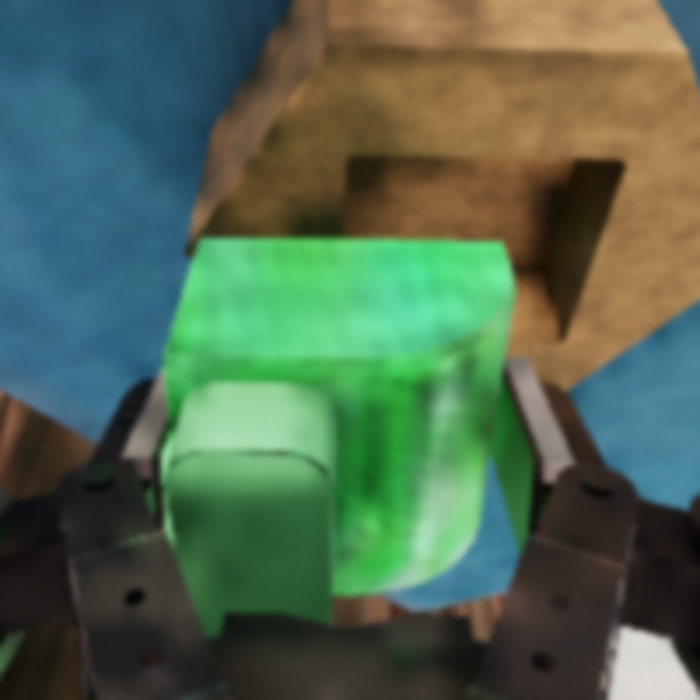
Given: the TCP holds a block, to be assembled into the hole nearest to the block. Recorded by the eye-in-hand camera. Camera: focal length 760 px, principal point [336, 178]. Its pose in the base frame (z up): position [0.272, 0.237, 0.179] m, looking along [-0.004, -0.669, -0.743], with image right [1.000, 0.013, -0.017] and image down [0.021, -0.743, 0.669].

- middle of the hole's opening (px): [467, 260]
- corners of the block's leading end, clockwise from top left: [197, 232], [506, 238], [472, 467], [218, 461]
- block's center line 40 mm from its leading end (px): [347, 521]
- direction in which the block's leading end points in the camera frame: [0.02, -0.50, 0.87]
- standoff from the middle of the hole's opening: 30.4 mm
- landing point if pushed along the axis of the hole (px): [348, 259]

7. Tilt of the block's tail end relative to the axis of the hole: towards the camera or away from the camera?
towards

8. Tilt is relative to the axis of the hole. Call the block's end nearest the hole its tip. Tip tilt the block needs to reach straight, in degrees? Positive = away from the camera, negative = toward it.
-12°

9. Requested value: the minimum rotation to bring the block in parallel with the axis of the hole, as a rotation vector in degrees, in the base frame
[12, 0, 0]

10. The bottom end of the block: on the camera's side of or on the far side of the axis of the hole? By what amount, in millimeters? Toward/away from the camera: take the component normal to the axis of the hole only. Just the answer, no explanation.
camera's side, 3.4 mm
